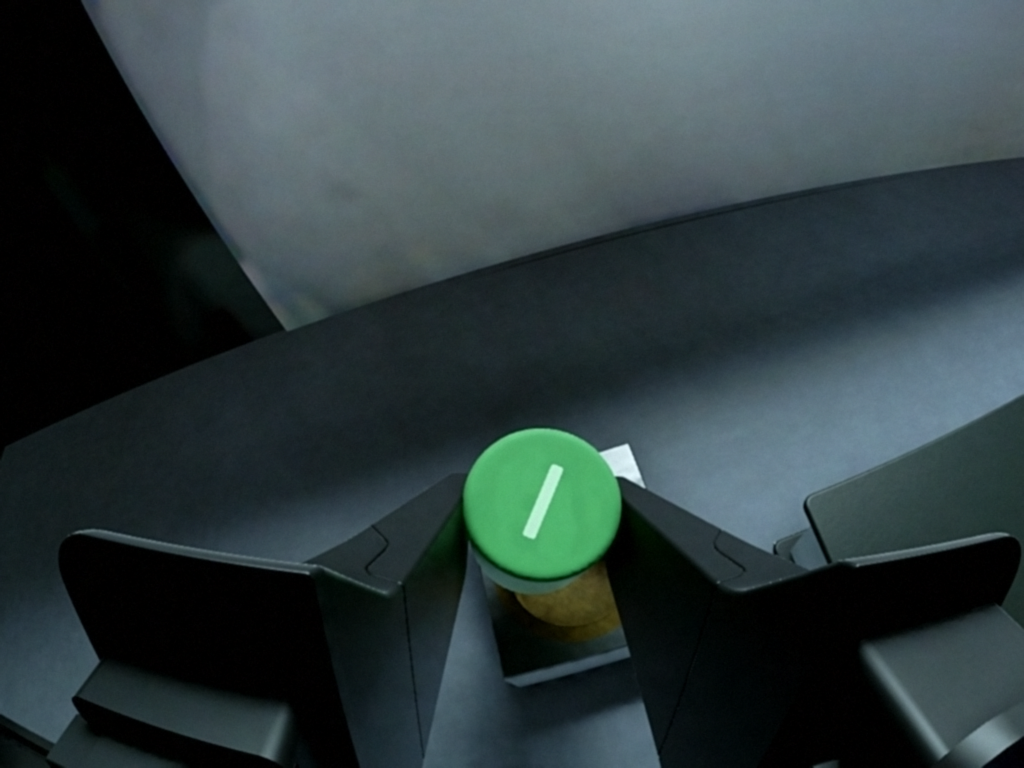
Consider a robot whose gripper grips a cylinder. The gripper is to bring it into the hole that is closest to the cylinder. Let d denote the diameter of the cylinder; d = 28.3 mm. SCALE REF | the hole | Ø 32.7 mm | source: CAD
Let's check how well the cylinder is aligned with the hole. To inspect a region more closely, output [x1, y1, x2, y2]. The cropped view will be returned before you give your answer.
[390, 410, 670, 690]
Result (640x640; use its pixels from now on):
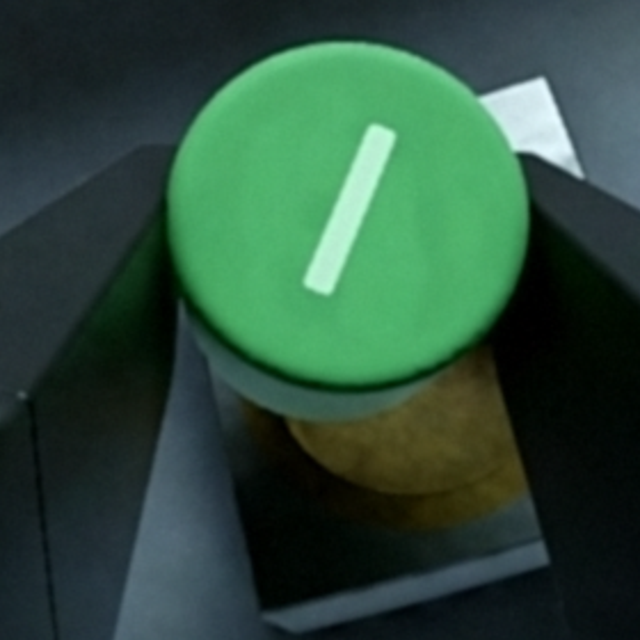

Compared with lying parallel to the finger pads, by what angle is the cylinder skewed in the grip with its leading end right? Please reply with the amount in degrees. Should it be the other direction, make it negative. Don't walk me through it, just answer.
0

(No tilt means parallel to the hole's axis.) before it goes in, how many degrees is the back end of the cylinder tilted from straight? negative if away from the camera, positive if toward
+14°

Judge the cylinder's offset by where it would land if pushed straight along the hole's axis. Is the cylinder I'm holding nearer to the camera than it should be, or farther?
It's farther than it should be.

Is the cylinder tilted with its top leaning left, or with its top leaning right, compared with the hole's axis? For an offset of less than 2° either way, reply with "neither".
right

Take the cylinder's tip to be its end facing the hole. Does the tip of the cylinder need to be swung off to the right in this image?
Yes.
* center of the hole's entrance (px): x=416, y=351
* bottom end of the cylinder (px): x=326, y=280
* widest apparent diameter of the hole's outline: 294 px
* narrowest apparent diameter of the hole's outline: 272 px
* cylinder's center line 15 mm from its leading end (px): x=338, y=246
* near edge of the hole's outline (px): x=469, y=483
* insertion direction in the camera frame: [0.20, 0.60, 0.78]
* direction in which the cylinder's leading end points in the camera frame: [-0.03, 0.46, 0.89]

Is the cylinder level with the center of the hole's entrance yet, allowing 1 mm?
no
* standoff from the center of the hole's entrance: 18.9 mm
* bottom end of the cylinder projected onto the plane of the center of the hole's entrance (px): x=354, y=339
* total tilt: 16°
